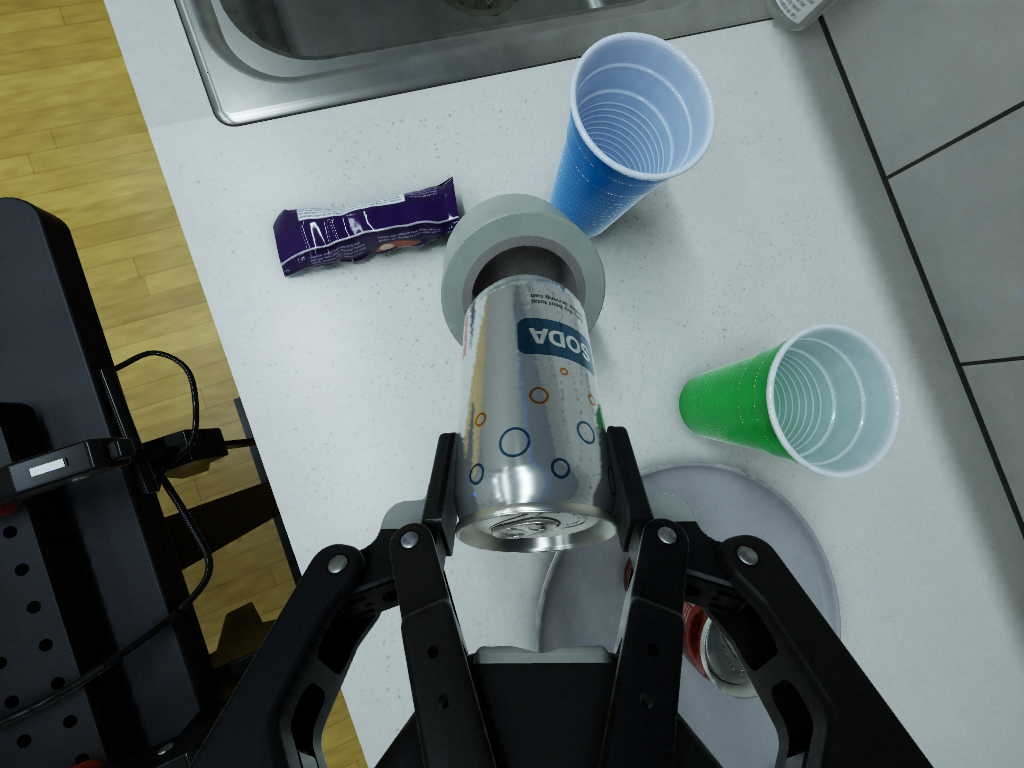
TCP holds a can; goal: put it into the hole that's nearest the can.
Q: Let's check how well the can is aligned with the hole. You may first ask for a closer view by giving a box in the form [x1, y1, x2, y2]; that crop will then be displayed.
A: [280, 80, 740, 540]
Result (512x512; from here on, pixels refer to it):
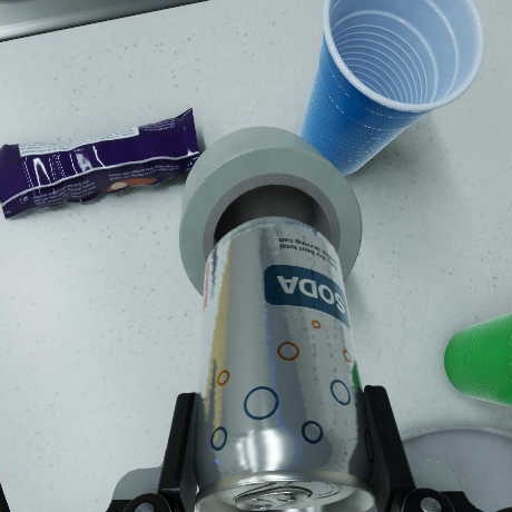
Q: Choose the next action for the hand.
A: Tilt the can's back end 11.2 degrees right and 18.0 degrees towards the camera, pivoting on its leading end. Shift the can 2.5 mm right and 8.3 mm away from the camera. Then guide it straight in.
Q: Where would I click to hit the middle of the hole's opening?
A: [272, 244]
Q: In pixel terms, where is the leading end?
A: [271, 257]
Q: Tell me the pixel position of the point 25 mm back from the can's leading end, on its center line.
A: [273, 301]
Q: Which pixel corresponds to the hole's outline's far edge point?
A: [289, 292]
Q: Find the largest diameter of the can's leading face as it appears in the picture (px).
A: 107
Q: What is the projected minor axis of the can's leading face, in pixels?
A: 77
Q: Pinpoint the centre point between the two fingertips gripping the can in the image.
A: [280, 399]
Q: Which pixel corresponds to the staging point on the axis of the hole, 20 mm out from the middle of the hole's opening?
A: [278, 261]
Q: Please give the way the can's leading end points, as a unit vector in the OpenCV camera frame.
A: [-0.02, -0.82, 0.57]
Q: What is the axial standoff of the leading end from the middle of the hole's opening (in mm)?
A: 30.3
